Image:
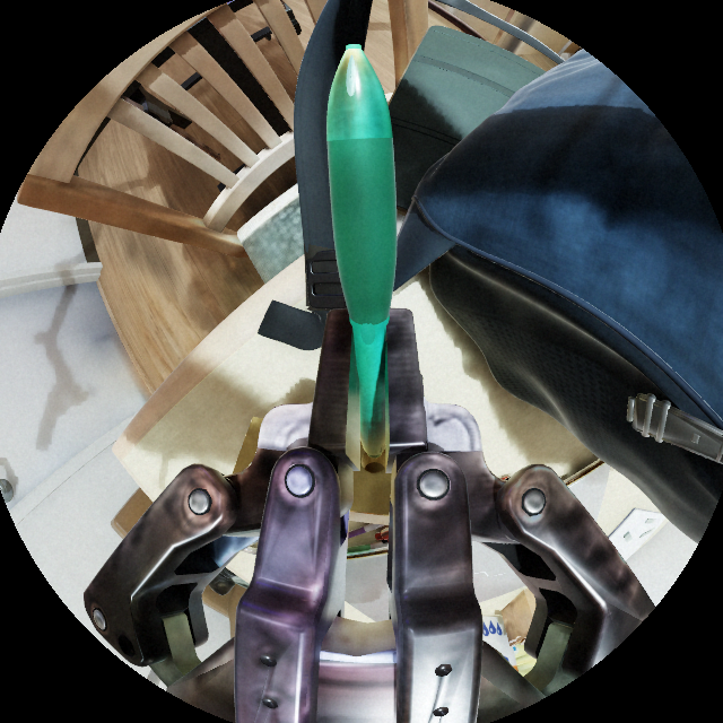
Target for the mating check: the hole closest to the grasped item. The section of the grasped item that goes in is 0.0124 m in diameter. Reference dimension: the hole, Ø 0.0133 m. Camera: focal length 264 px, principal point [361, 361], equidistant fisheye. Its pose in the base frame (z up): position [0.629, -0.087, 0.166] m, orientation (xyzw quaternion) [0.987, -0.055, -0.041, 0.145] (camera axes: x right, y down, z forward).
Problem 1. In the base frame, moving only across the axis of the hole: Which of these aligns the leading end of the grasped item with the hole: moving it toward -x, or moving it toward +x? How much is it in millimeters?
-x, 0.2 mm
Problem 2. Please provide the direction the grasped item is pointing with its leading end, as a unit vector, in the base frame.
[-0.08, -0.84, -0.53]
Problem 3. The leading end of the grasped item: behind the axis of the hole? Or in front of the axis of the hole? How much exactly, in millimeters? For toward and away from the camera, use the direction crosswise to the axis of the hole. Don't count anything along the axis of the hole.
behind, 3.7 mm
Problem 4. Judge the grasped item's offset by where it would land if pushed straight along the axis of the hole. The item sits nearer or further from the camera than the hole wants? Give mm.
Further, 3.7 mm.
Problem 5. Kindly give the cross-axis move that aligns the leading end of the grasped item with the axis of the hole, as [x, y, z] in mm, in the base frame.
[-0.2, -2.0, 3.1]
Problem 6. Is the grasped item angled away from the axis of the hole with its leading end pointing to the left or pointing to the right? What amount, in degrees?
0 degrees
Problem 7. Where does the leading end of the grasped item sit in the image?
[374, 451]
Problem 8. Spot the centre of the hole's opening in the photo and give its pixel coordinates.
[374, 460]
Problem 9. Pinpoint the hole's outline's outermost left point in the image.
[361, 461]
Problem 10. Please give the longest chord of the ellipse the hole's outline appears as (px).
26 px
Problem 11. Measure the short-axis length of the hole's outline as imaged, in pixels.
24 px
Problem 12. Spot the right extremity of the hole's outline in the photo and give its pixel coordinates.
[387, 460]
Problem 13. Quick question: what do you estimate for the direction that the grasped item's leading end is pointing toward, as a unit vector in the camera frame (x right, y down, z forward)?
[0.05, 0.66, 0.75]
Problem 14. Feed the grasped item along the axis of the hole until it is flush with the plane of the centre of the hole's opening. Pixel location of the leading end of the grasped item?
[374, 454]
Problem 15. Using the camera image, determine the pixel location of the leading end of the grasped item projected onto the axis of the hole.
[374, 458]
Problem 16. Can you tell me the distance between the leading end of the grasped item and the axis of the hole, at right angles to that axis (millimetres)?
3.7 mm
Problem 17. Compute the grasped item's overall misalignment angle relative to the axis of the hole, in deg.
0 degrees
